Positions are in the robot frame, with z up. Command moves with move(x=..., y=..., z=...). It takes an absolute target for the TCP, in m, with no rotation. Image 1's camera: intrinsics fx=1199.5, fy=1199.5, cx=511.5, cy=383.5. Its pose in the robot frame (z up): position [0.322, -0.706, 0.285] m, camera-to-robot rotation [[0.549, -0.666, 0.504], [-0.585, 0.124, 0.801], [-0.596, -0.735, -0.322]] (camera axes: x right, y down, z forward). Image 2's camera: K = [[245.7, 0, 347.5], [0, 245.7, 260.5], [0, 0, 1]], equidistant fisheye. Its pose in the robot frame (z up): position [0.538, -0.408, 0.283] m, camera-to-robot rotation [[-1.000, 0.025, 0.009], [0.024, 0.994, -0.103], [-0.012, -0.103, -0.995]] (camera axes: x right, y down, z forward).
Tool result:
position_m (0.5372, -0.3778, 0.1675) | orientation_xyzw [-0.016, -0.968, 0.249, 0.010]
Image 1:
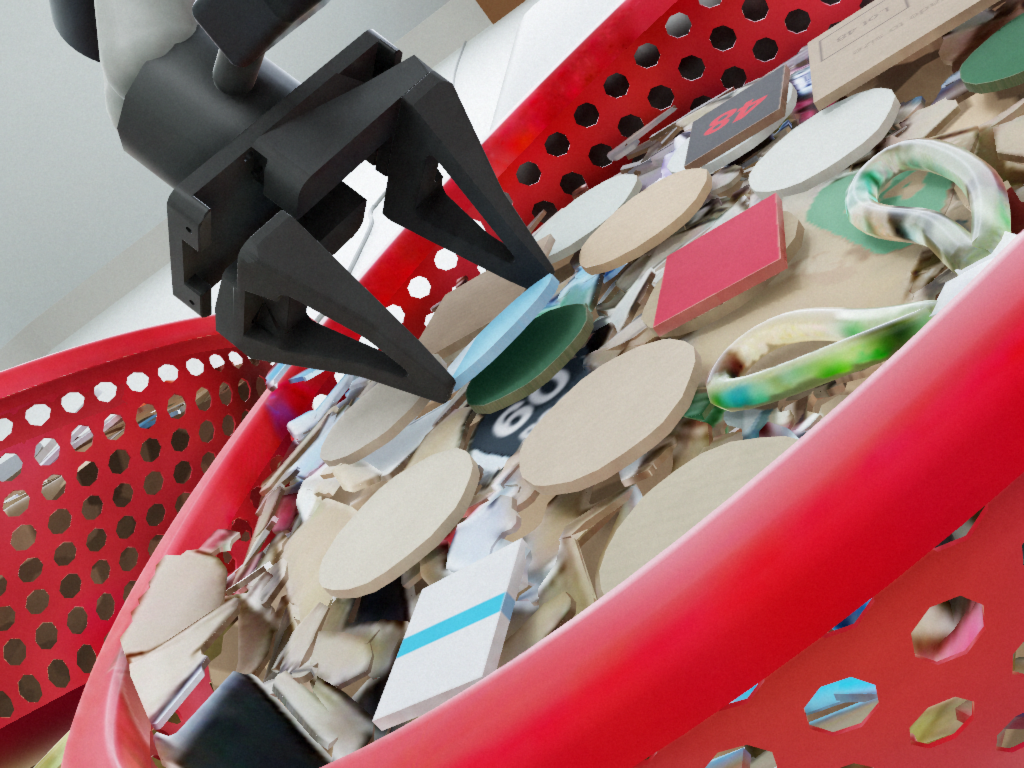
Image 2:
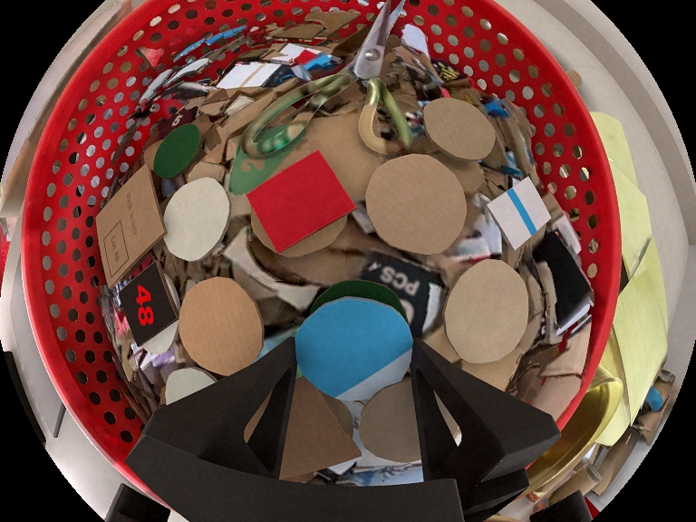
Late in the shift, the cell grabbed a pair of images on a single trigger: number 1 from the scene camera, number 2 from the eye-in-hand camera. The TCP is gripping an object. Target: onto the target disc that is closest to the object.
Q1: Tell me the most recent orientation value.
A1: [-0.016, -0.968, 0.249, 0.010]
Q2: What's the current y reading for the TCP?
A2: -0.3778
